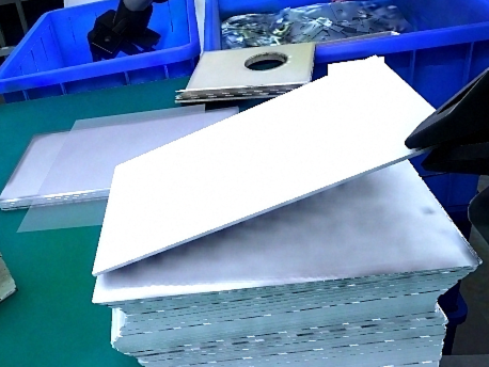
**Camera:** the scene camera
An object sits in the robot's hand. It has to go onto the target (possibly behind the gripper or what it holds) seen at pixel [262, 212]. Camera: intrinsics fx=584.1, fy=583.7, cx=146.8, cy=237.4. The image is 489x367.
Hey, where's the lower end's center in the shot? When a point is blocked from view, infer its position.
(248, 157)
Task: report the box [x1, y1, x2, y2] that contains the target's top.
[90, 140, 483, 304]
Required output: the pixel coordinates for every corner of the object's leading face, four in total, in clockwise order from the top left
(116, 168), (376, 58), (464, 138), (93, 277)
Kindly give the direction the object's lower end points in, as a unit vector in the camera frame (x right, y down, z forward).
[0.43, 0.78, 0.46]
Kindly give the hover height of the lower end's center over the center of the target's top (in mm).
23.6
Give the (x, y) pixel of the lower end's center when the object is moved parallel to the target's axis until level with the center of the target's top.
(252, 199)
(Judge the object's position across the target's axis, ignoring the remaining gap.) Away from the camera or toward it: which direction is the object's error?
Away from the camera.
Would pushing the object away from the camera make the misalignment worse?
Yes
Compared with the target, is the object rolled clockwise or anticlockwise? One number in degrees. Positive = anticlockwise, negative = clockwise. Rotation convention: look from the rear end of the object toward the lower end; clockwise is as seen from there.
1
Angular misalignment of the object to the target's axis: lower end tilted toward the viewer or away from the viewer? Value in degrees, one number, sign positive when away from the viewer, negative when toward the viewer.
-1
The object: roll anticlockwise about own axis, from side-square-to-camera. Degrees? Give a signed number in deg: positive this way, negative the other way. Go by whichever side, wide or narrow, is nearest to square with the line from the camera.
-4
